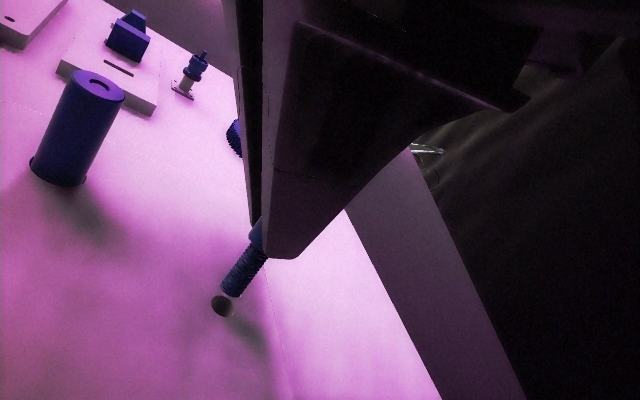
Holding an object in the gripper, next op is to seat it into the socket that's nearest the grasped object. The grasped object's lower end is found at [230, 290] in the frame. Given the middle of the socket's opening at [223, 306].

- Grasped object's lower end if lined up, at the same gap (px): [234, 293]
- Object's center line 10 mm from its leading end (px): [246, 267]
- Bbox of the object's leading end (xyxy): [219, 282, 239, 298]
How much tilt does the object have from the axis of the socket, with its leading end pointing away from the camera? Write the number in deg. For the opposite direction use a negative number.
-13
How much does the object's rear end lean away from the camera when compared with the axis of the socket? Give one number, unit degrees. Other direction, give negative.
13
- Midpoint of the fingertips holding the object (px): [268, 241]
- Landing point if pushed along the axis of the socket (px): [219, 303]
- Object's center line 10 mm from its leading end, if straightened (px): [245, 271]
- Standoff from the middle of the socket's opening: 0.0072 m
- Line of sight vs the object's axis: 63°
